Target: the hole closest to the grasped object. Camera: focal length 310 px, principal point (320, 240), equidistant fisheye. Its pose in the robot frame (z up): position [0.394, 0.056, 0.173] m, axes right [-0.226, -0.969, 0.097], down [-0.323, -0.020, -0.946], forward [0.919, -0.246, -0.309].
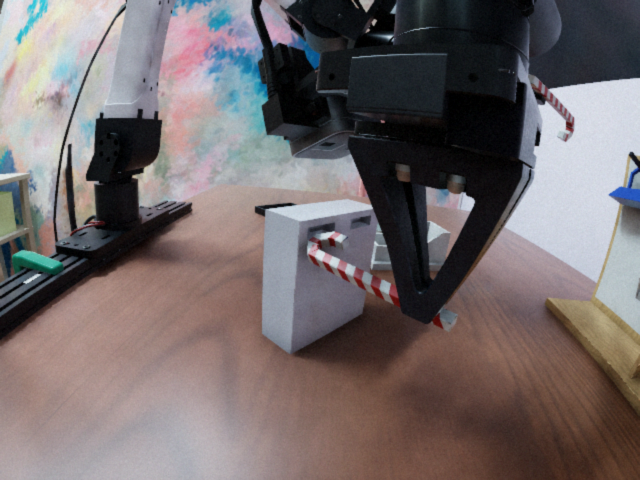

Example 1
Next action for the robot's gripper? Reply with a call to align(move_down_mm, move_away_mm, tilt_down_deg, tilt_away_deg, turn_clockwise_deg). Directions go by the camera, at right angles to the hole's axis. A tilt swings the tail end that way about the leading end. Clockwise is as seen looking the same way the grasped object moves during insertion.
align(-8.2, 5.9, -3, 0, 25)
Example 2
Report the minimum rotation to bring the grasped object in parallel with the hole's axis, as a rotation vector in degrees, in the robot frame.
[-1, 2, 1]
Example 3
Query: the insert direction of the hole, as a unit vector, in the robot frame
[0.82, 0.57, 0.00]
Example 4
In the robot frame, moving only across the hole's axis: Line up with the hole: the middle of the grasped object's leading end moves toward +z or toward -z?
+z
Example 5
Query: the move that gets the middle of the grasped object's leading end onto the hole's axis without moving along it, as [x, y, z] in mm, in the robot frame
[4.9, -7.1, 5.3]
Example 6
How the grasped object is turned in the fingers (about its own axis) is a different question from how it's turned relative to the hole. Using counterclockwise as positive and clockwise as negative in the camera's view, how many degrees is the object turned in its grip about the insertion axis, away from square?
+25°
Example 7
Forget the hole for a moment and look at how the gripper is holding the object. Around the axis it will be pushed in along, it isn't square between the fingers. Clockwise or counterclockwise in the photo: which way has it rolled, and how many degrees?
counterclockwise, 25 degrees
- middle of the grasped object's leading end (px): (312, 241)
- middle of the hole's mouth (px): (321, 230)
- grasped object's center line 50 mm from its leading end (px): (379, 272)
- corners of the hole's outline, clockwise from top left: (307, 227), (335, 222), (334, 233), (306, 240)
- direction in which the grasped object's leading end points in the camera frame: [-0.71, -0.32, 0.62]
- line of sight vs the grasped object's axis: 50°
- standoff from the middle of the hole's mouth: 1 mm
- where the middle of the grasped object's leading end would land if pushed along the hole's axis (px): (311, 241)
